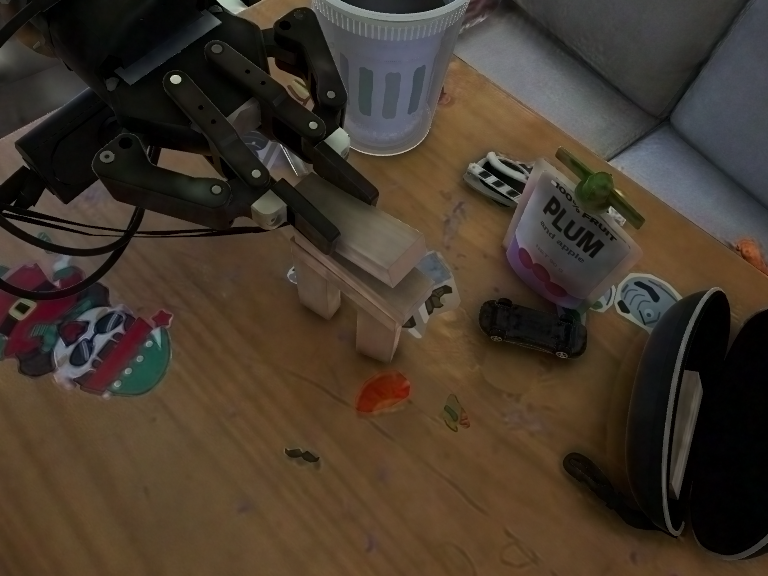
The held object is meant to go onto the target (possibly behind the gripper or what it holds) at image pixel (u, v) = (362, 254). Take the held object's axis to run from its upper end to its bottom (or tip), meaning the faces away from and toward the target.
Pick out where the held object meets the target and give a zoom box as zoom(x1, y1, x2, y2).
zoom(260, 130, 520, 390)
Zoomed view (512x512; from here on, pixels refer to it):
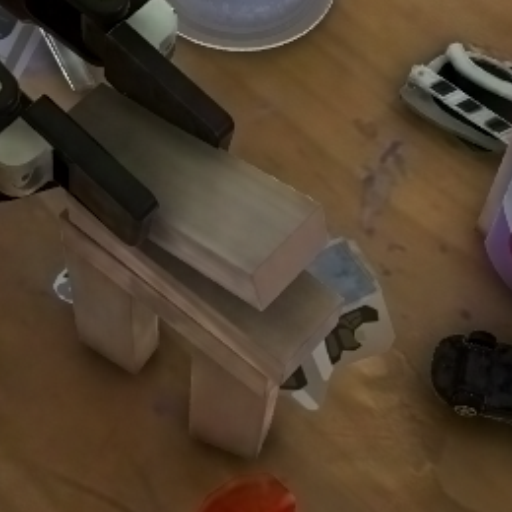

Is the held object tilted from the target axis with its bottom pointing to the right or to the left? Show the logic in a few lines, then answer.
Bottom at (183, 208)
10 mm back along its center line: (174, 182)
If it were straight, that would be at (183, 186)
The difference has a component of 9.8 px to the left
At about 4.13 px/mm, that's 9.8 / 4.13 = 2.4 mm
Its upper end leans asin(2.4 / 10) = 14° that way, so its bottom points to the right
Answer: Right

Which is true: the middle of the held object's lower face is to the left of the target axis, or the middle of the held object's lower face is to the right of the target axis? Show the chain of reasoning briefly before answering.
Bottom at (183, 208), target at (202, 244)
Gap along the axis ≈ 12.2 mm
Pushed straight on, it lands at (182, 233)
Its miss has a component of 20.2 px to the left
Scale that way ≈ 3.84 px/mm
Offset = 20.2 / 3.84 = 5.3 mm
Answer: Left

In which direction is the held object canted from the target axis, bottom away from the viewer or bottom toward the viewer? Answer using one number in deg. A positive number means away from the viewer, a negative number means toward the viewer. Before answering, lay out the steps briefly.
Bottom at (183, 208)
10 mm back along its center line: (174, 182)
If it were straight, that would be at (183, 186)
The difference has a component of 4.4 px away from the viewer
At about 3.44 px/mm, that's 4.4 / 3.44 = 1.3 mm
Its upper end leans asin(1.3 / 10) = 7° that way, so its bottom points toward the viewer
Answer: -7

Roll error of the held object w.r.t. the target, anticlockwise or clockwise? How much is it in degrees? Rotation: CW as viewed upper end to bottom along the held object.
1 degree clockwise

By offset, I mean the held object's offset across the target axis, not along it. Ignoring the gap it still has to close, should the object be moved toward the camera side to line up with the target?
Yes
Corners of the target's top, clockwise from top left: (62, 190), (128, 133), (348, 299), (284, 367)
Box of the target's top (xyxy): [62, 133, 348, 367]
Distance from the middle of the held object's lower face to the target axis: 6.0 mm
